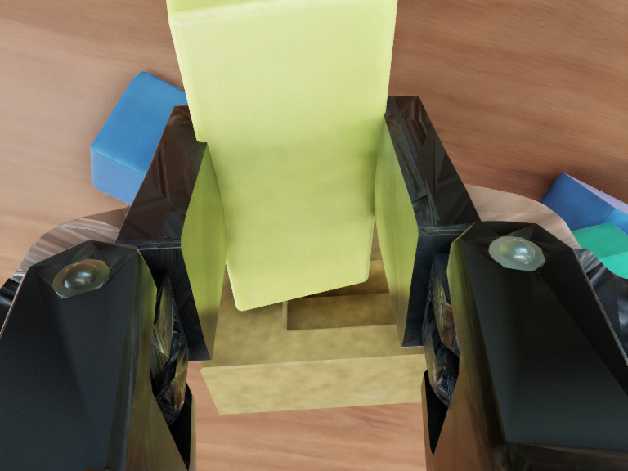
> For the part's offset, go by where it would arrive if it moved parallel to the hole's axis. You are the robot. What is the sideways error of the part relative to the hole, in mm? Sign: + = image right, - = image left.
-12.2 mm
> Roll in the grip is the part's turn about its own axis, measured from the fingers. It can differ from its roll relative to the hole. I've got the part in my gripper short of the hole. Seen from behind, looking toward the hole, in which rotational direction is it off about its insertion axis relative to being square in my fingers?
Counter-clockwise
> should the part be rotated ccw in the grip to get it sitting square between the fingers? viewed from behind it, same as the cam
no
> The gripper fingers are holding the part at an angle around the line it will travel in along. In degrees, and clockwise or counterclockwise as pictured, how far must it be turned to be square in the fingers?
13 degrees, clockwise
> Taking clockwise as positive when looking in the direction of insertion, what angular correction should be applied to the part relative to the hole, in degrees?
13°
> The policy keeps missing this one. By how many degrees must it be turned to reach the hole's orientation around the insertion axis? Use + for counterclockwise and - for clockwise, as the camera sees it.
-13°
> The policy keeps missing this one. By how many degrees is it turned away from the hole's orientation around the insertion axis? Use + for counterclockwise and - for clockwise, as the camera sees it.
13°
